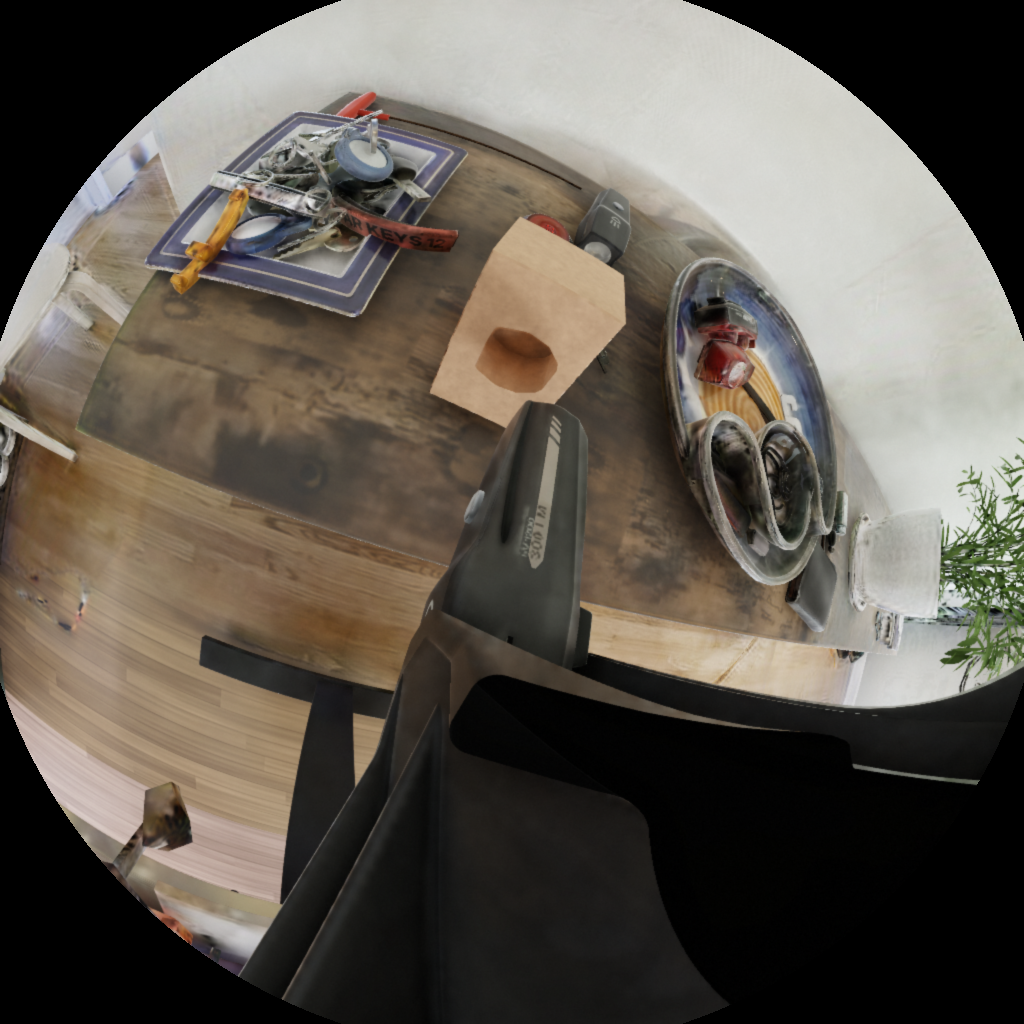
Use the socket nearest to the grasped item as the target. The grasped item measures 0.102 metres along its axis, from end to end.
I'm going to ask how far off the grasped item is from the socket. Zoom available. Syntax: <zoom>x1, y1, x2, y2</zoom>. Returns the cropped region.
<zoom>360, 220, 900, 760</zoom>
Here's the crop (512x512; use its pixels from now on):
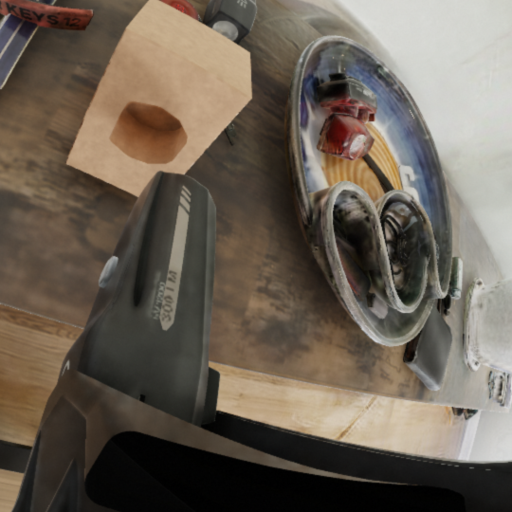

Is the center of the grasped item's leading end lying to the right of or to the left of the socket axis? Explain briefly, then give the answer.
Leading end at [173, 200], socket at [146, 134]
Gap along the axis ≈ 29.7 mm
Pushed straight in, it lands at [185, 149]
Its miss has a component of 40.8 px right
Scale that way ≈ 2.44 px/mm
Offset = 40.8 / 2.44 = 16.7 mm
=> Right

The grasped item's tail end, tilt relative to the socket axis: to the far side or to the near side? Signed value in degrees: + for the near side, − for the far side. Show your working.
Leading end at [173, 200]
50 mm back along its center line: [148, 322]
If it were straight, that would be at [144, 329]
The difference has a component of 7.4 px to the near side
At about 1.32 px/mm, that's 7.4 / 1.32 = 5.6 mm
Its tail end leans asin(5.6 / 50) = 6° that way, so its leading end points to the far side
=> 6

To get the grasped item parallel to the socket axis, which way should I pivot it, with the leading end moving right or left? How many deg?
0 deg

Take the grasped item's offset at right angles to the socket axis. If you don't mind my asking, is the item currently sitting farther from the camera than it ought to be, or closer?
farther

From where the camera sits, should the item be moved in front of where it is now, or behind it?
in front

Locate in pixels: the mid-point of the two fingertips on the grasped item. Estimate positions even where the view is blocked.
[136, 406]

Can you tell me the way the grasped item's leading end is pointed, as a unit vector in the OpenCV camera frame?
[0.19, -0.80, 0.57]
